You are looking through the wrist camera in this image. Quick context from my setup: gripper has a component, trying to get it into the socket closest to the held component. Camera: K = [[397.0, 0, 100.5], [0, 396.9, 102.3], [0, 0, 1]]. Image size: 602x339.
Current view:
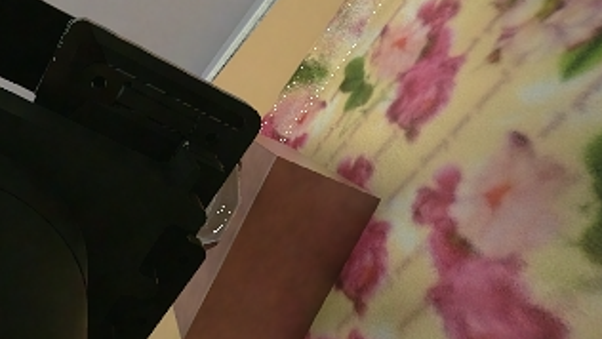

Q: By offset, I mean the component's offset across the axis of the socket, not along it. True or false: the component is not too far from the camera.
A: True

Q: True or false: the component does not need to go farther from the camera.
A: False

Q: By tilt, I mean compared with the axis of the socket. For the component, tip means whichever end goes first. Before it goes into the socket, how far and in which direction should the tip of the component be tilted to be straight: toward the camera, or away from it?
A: 16° toward the camera
